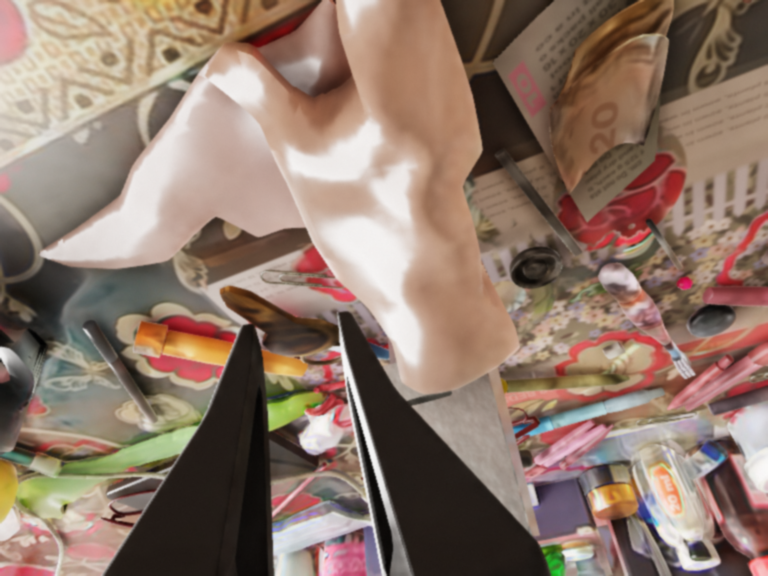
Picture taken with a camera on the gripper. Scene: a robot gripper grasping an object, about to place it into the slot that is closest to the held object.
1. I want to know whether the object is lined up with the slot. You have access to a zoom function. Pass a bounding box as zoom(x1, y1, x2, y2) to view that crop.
zoom(160, 160, 540, 540)
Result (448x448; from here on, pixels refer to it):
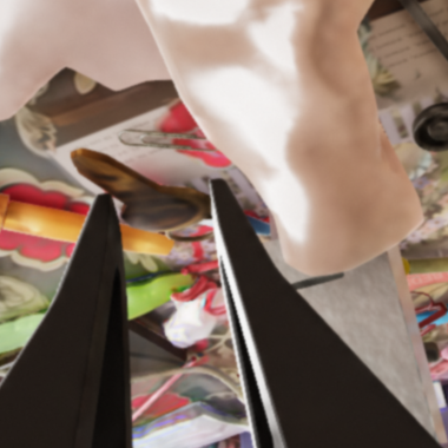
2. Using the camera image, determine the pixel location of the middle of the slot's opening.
[316, 280]
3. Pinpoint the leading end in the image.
[210, 236]
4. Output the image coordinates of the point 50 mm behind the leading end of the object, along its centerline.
[93, 164]
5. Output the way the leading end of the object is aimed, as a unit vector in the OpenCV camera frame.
[0.37, 0.39, 0.85]
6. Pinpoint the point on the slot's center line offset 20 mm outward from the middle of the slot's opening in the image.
[301, 268]
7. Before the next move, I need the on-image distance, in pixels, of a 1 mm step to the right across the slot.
2.5
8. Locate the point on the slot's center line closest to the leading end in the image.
[218, 206]
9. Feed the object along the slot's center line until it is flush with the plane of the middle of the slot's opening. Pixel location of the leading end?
[312, 301]
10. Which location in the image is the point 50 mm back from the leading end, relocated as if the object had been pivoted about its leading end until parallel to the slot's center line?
[96, 163]
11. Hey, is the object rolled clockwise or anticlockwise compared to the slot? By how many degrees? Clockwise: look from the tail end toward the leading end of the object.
anticlockwise, 1°
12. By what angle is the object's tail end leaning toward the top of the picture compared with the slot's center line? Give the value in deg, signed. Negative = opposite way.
0
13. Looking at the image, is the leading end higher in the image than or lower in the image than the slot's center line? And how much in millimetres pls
lower, 8.0 mm
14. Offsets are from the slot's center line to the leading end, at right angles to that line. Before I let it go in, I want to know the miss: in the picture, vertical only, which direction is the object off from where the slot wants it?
Down
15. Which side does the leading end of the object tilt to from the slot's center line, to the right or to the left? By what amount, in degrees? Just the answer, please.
right, 1°
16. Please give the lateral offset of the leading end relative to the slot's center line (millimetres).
8.3 mm
